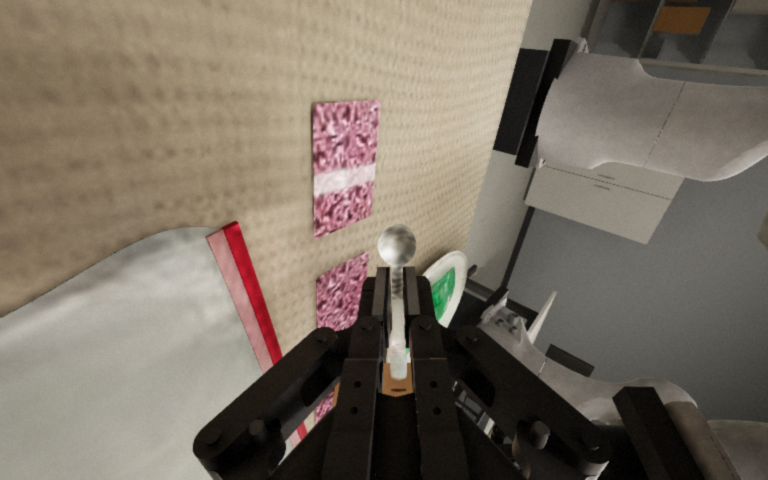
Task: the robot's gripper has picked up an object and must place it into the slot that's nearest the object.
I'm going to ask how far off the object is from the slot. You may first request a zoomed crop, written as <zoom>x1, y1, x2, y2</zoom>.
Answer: <zoom>360, 330, 460, 430</zoom>
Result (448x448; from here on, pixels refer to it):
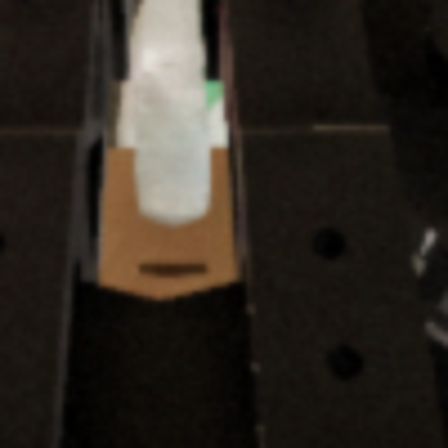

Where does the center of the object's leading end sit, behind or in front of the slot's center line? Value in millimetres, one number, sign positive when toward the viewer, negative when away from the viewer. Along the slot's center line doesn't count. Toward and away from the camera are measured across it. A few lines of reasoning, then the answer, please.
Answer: Leading end at (173, 221), slot at (172, 270)
Gap along the axis ≈ 27.8 mm
Pushed straight in, it lands at (177, 288)
Its miss has a component of 19.1 px toward the viewer
Scale that way ≈ 5.01 px/mm
Offset = 19.1 / 5.01 = 3.8 mm
=> 3.8

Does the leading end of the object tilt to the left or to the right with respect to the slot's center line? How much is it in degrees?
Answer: Left, 1 degree

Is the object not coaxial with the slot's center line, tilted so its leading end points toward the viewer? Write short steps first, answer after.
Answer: Leading end at (173, 221)
50 mm back along its center line: (172, 108)
If it were straight, that would be at (164, 75)
The difference has a component of 31.8 px toward the viewer
At about 5.55 px/mm, that's 31.8 / 5.55 = 5.7 mm
Its back end leans asin(5.7 / 50) = 7° that way, so its leading end points away from the viewer
=> No

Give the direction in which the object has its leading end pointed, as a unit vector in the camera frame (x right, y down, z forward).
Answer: [0.04, 0.67, 0.74]

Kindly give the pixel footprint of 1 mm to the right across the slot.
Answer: 5.0

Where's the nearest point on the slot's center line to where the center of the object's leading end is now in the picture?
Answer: (168, 202)
